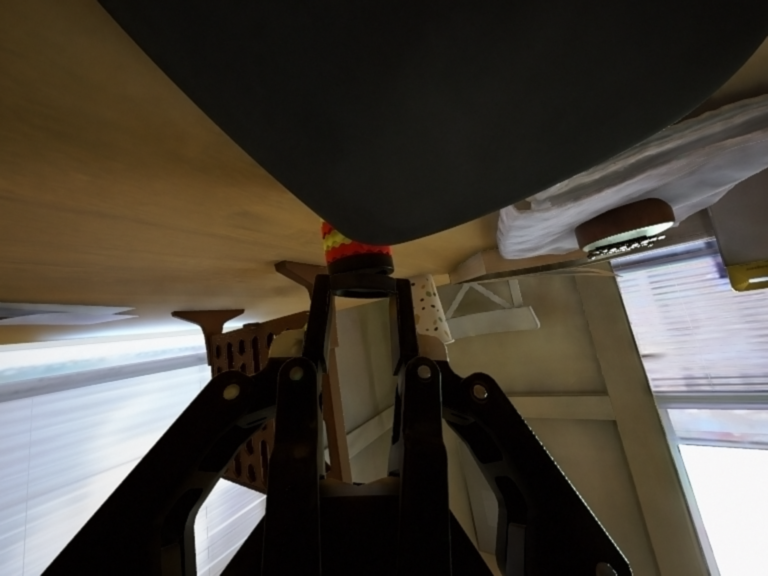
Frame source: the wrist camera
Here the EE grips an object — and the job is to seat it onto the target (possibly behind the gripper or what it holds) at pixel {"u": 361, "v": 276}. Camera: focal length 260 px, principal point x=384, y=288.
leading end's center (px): x=362, y=280
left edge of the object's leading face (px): x=328, y=279
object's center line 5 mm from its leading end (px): x=362, y=291
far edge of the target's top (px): x=362, y=282
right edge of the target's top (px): x=394, y=271
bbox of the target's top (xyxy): [328, 267, 394, 284]
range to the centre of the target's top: 12.6 cm
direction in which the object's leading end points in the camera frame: [0.02, -0.98, 0.17]
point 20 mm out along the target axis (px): x=368, y=317
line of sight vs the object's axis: 78 degrees
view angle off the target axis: 78 degrees
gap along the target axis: 0.003 m
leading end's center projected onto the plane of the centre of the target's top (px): x=361, y=273
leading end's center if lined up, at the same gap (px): x=363, y=283

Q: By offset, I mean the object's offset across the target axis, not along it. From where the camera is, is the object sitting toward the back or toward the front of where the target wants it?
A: front

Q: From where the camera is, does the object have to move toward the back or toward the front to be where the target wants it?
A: back
